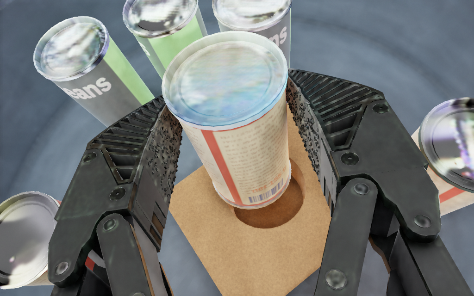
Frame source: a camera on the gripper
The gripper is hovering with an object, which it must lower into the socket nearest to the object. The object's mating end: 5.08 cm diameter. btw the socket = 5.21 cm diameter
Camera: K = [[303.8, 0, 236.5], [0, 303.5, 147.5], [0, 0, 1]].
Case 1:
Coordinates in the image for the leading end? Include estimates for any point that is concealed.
x=251, y=171
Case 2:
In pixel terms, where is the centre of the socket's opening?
x=264, y=187
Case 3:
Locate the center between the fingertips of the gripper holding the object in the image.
x=231, y=83
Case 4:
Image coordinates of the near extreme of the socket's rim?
x=276, y=227
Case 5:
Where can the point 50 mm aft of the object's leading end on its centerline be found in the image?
x=238, y=127
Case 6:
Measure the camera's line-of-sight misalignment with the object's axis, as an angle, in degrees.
28 deg
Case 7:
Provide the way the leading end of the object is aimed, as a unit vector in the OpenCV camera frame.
[0.17, 0.51, 0.84]
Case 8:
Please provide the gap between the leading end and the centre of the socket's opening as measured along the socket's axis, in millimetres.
6.0 mm
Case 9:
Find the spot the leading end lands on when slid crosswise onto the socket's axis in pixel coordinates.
x=263, y=184
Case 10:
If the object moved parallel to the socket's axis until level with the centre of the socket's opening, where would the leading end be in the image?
x=251, y=174
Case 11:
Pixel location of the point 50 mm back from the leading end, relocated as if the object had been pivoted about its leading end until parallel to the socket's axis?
x=240, y=139
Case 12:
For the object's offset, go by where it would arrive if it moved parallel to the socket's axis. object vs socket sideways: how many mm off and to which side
5.3 mm, left
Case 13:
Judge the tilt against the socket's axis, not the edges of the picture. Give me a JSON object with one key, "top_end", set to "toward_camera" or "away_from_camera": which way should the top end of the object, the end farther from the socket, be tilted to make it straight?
{"top_end": "toward_camera"}
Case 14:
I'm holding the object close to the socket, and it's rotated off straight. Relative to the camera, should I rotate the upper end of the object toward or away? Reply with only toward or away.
toward
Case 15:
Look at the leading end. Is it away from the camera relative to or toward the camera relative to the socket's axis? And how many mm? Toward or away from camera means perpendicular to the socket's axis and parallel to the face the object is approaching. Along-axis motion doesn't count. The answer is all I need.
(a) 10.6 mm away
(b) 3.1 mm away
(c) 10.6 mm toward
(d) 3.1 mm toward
a
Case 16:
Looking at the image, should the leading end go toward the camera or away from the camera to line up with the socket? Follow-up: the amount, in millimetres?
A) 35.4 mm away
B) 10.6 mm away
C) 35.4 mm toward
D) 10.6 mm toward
D
